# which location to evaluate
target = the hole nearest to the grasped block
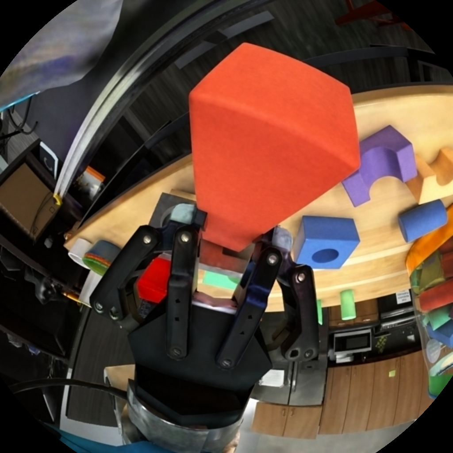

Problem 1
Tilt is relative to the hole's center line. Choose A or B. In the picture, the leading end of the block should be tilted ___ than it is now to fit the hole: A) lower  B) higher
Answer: A
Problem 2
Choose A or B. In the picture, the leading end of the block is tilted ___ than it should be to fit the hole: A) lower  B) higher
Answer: B
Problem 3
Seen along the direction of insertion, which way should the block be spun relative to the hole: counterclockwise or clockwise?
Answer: It should be spun counterclockwise.
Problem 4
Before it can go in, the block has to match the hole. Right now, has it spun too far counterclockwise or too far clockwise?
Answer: clockwise
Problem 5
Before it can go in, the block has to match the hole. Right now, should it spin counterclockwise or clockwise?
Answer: counterclockwise
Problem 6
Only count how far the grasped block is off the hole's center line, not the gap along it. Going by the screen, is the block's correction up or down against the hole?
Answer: The correction is down on the screen.
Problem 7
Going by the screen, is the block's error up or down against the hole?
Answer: The error is up on the screen.
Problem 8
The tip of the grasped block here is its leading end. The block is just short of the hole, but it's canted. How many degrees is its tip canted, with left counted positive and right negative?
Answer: -5.3°
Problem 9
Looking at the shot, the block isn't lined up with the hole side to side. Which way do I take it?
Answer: Right
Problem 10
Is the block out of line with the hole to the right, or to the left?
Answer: left
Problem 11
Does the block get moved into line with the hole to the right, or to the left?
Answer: right
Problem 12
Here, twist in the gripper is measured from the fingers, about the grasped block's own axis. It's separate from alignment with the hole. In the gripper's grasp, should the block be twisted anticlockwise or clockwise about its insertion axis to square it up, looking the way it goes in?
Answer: Anticlockwise
